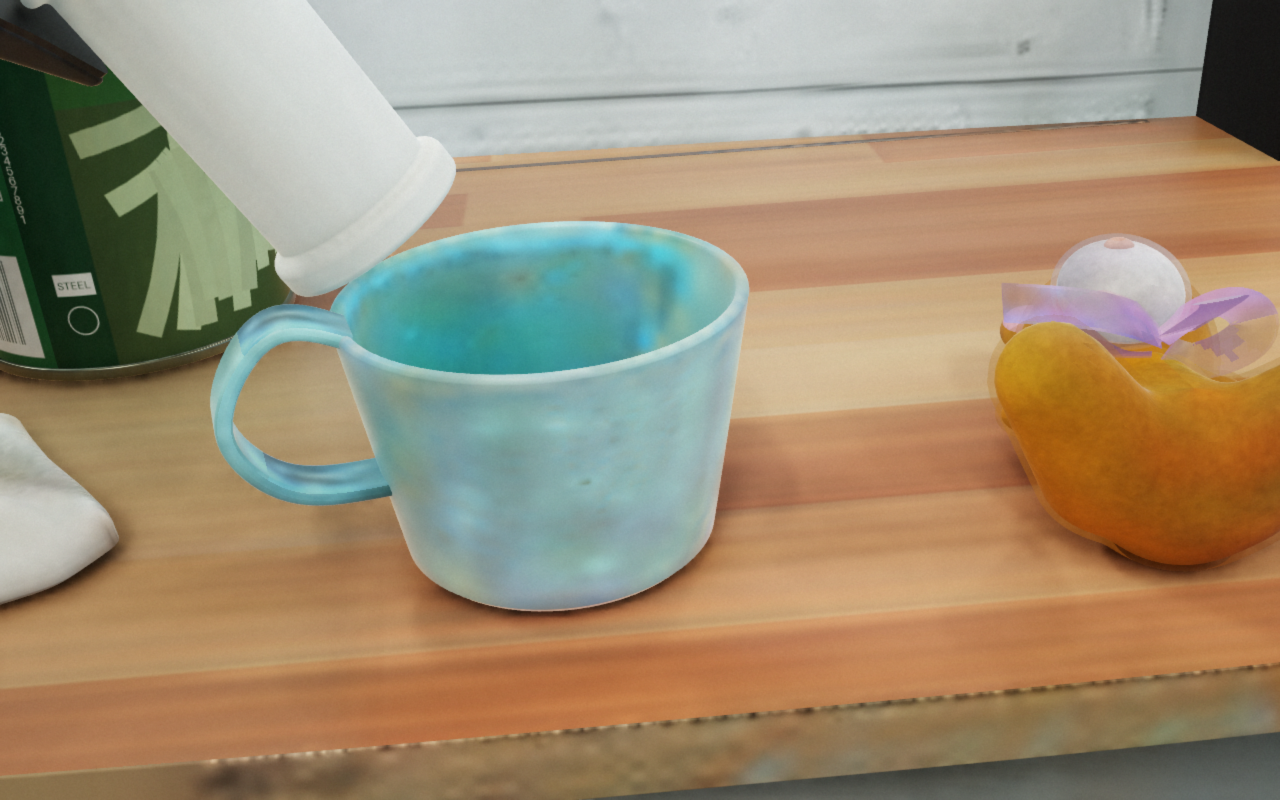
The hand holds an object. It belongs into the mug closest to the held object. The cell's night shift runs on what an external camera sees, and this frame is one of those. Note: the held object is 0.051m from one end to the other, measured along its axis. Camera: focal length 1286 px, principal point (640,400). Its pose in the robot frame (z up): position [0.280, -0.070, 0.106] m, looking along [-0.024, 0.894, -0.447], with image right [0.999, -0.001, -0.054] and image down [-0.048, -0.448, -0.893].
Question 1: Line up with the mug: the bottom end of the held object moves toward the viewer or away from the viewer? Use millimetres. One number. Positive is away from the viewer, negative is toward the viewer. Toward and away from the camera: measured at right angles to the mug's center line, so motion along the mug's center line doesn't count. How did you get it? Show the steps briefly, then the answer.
Bottom at (376,228), mug at (539,288)
Gap along the axis ≈ 7.9 mm
Pushed straight in, it lands at (384,280)
Its miss has a component of 25.2 px away from the viewer
Scale that way ≈ 2.49 px/mm
Offset = 25.2 / 2.49 = 10.1 mm
Final answer: -10.1
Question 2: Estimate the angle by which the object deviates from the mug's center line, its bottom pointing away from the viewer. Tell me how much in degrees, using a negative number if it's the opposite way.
3
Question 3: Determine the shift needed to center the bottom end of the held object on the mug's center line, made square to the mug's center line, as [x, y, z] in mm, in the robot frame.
[23.2, -6.3, 0.0]
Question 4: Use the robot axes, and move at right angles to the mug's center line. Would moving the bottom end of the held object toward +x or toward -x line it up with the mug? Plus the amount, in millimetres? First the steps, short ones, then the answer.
Move to the right ≈ 21.8 mm, along [0.99, 0.17, 0.00]
Move away from the viewer ≈ -10.1 mm, along [-0.17, 0.99, 0.00]
x: 21.8 × 0.99 + -10.1 × -0.17 = 23.3 mm
Final answer: 23.3 mm +x
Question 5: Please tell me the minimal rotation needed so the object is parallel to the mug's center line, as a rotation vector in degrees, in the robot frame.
[-8, 30, 0]
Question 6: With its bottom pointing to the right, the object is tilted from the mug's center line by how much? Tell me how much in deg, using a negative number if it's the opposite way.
31
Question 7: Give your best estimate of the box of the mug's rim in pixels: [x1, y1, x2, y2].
[342, 223, 735, 372]
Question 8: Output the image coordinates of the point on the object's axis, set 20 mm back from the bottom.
(281,117)
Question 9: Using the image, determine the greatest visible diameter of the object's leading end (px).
207
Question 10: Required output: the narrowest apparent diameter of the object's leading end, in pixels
58
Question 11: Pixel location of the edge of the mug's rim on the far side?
(522,226)
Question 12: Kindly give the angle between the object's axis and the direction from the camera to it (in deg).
74
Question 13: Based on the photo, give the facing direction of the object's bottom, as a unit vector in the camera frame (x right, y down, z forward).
[0.54, 0.69, 0.48]
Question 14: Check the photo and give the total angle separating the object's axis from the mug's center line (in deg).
31
